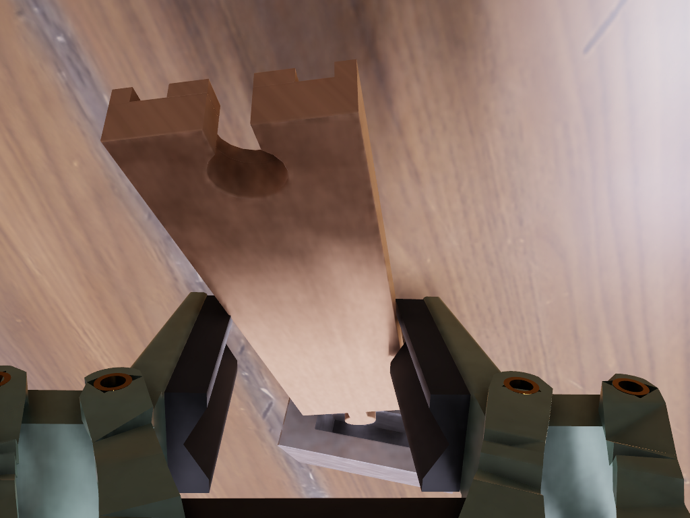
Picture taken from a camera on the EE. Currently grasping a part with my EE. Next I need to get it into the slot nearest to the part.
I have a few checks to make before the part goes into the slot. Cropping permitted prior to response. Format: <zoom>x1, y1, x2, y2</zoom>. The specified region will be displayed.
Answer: <zoom>280, 258, 540, 518</zoom>
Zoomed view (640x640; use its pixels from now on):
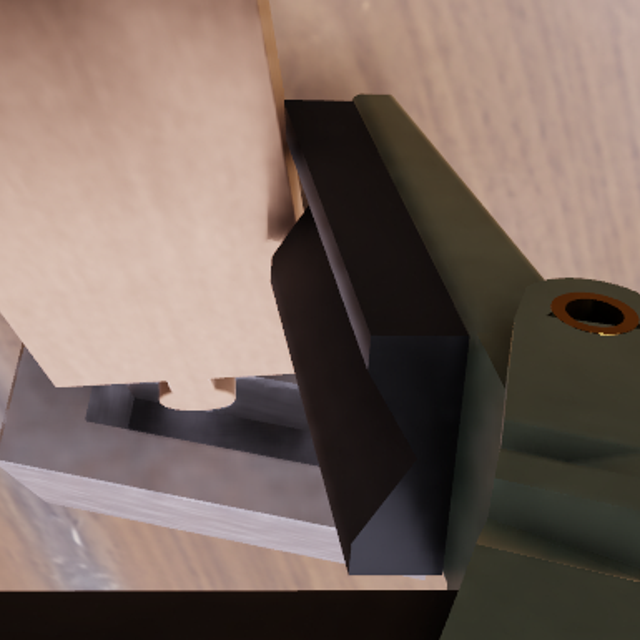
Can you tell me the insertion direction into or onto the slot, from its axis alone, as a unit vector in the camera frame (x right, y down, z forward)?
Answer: [0.13, 0.44, 0.89]
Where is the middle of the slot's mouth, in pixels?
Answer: (214, 407)
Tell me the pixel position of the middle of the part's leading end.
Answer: (200, 376)
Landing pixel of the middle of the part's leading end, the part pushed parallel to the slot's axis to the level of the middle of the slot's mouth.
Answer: (205, 385)
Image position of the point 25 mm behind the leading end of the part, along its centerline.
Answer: (179, 326)
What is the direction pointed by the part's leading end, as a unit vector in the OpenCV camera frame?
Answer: [0.14, 0.49, 0.86]
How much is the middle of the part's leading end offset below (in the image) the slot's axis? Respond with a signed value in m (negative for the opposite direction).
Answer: -0.003
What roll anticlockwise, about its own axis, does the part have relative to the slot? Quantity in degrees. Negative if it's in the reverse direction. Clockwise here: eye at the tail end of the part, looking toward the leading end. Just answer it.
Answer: 13
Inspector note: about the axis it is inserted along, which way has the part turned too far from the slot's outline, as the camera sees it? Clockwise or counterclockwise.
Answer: counterclockwise
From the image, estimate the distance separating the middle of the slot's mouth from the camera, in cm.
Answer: 24.8 cm
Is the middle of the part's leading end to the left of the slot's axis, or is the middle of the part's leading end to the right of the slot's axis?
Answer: left
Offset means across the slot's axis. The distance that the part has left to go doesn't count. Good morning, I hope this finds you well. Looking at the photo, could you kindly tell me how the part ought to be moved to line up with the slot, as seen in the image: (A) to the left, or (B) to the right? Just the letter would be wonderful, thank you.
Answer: B
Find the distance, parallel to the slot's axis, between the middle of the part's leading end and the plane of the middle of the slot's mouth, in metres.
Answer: Unclear when looking along the axis: about 0.001 to 0.027 m. A look from the side would help.
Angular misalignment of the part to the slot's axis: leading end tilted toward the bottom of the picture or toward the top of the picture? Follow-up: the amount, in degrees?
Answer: 3 deg down
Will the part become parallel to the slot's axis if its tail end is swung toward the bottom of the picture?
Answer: yes
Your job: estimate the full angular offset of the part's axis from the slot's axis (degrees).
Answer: 3
